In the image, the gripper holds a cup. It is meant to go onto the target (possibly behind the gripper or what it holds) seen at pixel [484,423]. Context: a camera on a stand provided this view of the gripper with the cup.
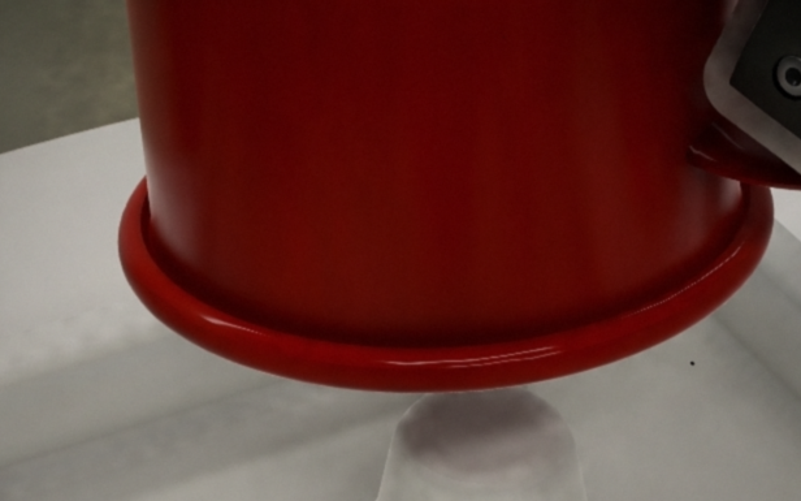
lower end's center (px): (448, 228)
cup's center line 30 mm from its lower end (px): (437, 30)
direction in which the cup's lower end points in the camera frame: [0.04, 0.86, 0.50]
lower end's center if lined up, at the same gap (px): (490, 234)

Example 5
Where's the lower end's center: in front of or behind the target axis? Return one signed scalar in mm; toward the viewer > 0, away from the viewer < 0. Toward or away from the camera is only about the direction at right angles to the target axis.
-1

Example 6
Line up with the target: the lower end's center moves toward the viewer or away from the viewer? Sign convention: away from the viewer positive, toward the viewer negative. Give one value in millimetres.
-1

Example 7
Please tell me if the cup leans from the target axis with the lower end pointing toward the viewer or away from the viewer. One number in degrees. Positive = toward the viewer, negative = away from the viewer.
6.2

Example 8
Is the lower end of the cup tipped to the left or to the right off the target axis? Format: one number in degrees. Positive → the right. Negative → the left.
3.6

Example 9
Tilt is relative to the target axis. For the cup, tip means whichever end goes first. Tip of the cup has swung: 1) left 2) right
2
